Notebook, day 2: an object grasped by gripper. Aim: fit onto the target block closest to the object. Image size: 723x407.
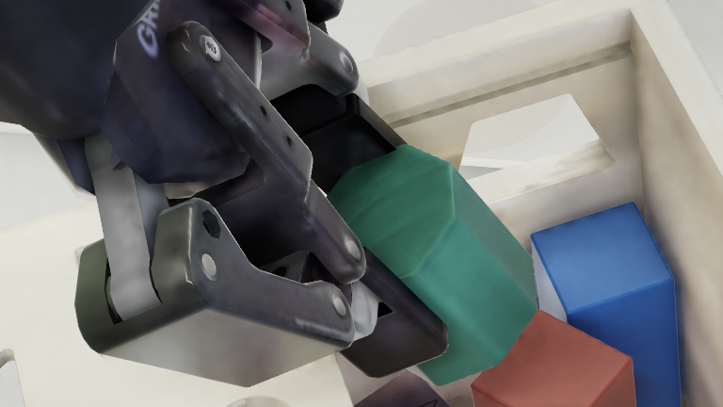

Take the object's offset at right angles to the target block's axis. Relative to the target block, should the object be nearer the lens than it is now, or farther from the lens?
Farther

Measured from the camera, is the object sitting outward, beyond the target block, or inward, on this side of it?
Inward

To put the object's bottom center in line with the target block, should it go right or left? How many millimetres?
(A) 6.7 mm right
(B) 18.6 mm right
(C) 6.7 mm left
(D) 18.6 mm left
B

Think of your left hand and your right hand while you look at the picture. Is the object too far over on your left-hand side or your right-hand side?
It's too far over on the left-hand side.
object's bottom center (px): (464, 310)
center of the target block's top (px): (551, 370)
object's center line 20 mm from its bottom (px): (421, 265)
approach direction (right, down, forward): [0.14, 0.66, 0.74]
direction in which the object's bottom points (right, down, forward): [0.51, 0.55, 0.66]
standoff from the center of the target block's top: 39.1 mm
